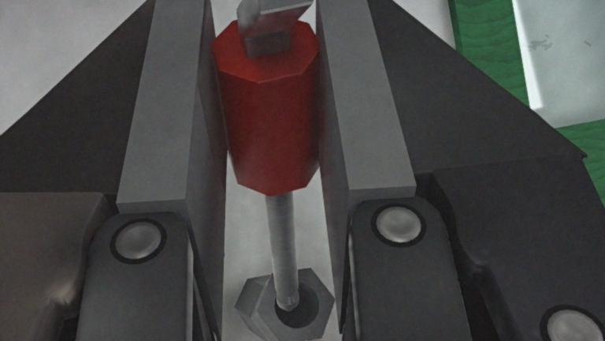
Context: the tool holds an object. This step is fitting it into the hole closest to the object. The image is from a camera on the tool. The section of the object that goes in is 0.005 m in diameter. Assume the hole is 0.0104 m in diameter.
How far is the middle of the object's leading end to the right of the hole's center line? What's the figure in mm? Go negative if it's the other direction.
-2.2
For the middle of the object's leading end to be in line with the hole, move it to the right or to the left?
right
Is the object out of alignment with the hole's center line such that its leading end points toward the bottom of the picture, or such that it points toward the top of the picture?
down
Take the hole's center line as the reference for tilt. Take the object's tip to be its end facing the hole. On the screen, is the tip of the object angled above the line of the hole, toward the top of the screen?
No
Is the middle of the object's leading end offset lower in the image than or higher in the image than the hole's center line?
lower
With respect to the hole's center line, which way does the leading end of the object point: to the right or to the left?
right
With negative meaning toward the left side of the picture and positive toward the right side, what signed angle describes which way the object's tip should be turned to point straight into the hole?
-9°
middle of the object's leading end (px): (288, 307)
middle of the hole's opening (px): (296, 305)
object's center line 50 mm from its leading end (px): (275, 161)
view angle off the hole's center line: 9°
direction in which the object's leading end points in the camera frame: [0.02, 0.65, 0.76]
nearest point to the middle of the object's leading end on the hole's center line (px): (298, 304)
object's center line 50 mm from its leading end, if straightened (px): (327, 281)
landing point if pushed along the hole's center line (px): (287, 307)
